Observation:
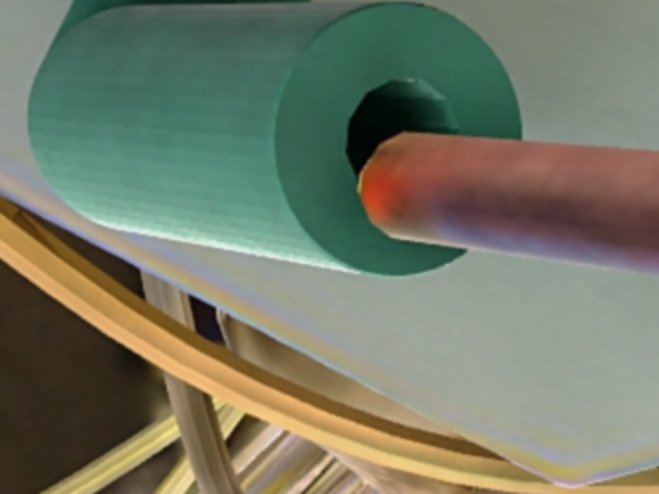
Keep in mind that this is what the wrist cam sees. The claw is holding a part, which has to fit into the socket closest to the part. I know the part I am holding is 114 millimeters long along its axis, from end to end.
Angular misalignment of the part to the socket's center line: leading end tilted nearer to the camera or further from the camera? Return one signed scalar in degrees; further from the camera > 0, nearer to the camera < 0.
-1

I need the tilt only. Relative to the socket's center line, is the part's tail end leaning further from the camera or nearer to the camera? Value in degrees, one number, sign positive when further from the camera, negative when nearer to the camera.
1

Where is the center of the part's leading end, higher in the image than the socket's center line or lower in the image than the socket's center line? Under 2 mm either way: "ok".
Lower

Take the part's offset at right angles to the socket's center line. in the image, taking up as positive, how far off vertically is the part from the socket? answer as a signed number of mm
-3.6 mm

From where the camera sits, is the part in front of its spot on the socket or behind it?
in front

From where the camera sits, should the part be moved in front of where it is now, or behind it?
behind

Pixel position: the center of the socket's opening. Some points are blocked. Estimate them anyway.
(403, 140)

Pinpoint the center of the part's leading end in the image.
(388, 183)

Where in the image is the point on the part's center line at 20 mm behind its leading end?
(527, 199)

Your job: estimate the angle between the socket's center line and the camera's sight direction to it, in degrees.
29

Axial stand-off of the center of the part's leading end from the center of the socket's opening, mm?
4.1 mm

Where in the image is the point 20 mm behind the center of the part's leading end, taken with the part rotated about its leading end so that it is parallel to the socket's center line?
(523, 199)

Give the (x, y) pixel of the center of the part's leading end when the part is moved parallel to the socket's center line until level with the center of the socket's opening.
(364, 180)
